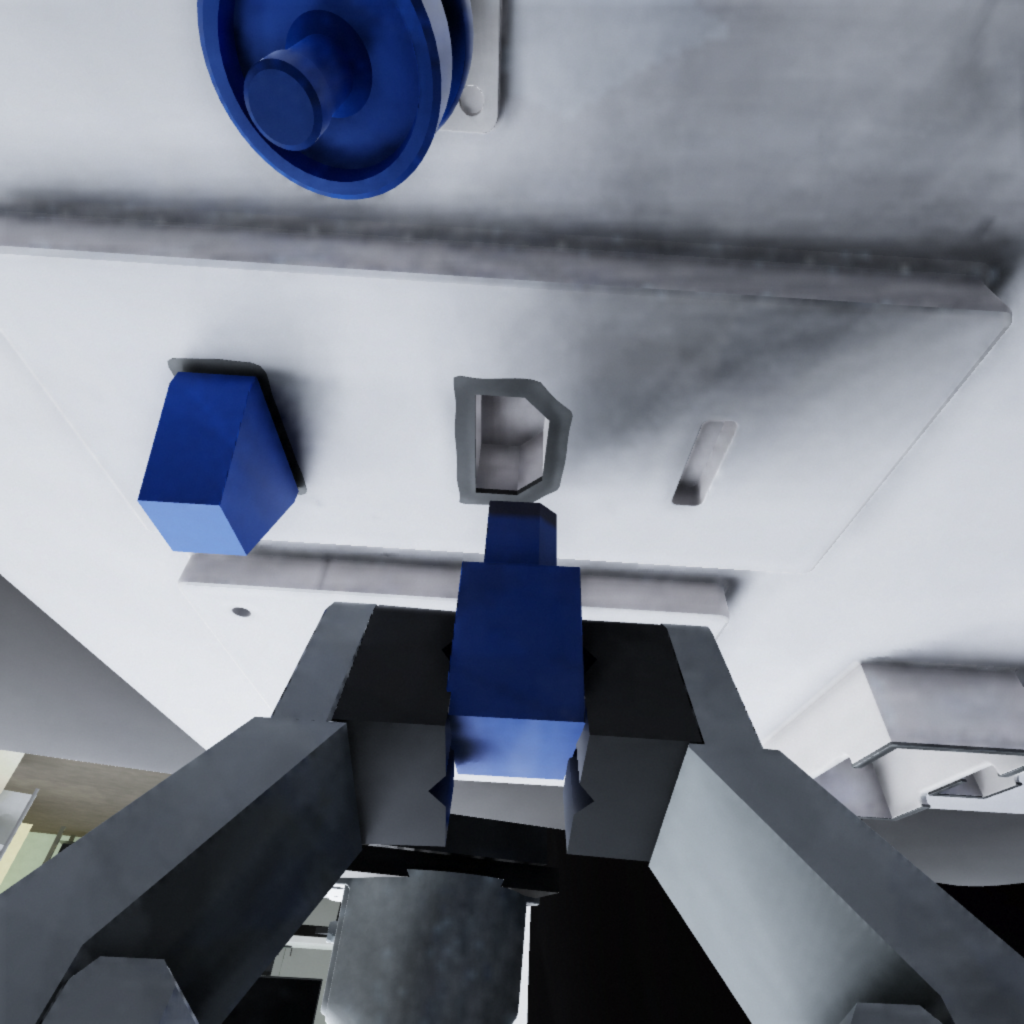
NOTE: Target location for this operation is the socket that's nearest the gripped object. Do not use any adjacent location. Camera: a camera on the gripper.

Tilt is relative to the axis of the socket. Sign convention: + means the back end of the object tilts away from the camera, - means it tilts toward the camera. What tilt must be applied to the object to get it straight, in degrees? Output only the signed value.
-2
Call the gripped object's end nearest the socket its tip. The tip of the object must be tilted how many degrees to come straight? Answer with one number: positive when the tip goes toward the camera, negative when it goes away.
-2°
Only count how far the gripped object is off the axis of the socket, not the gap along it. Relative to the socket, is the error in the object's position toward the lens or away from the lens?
Away from the lens
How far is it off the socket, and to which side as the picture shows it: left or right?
2.1 mm to the right
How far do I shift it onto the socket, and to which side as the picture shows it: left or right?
2.1 mm to the left
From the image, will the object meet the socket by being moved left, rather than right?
Yes
